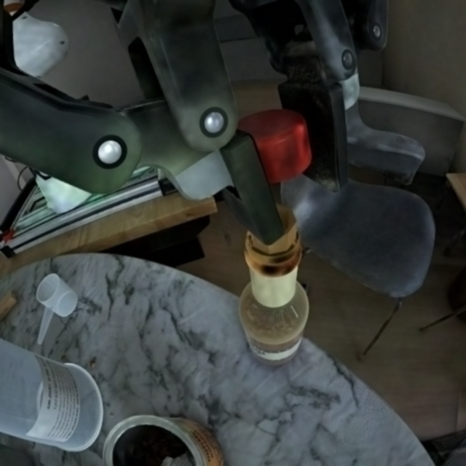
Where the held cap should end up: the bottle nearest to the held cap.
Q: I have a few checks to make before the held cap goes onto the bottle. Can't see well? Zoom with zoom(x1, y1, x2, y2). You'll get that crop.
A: zoom(190, 120, 370, 300)
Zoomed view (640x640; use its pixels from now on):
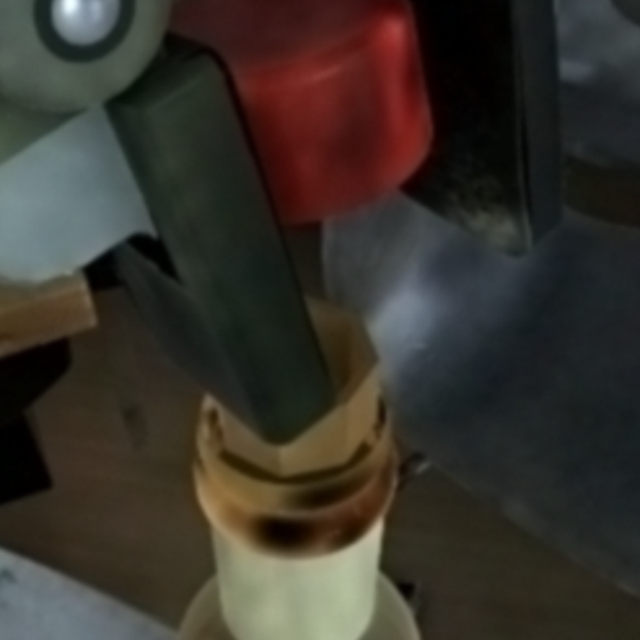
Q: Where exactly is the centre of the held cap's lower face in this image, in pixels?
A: [299, 144]
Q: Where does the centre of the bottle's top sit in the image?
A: [291, 352]
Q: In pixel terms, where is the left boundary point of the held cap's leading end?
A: [172, 170]
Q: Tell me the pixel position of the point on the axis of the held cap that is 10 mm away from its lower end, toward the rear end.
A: [274, 50]
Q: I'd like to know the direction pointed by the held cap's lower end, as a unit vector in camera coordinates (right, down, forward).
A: [0.32, 0.64, 0.71]
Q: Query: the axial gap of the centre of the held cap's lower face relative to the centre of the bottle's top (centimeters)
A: 2.66 cm
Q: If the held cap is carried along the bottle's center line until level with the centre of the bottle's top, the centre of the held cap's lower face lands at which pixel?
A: [311, 350]
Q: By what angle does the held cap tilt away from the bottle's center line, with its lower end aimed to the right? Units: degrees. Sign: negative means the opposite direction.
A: 9
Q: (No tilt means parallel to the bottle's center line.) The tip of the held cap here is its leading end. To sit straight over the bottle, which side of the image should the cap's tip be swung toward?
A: Left
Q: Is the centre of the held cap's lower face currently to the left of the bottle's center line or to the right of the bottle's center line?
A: Right
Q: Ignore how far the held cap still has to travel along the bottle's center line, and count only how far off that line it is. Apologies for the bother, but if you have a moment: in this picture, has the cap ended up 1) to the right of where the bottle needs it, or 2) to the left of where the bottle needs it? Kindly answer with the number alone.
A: 1
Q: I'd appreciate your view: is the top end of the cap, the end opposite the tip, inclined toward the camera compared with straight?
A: Yes
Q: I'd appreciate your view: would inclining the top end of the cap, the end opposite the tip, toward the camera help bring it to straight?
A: No
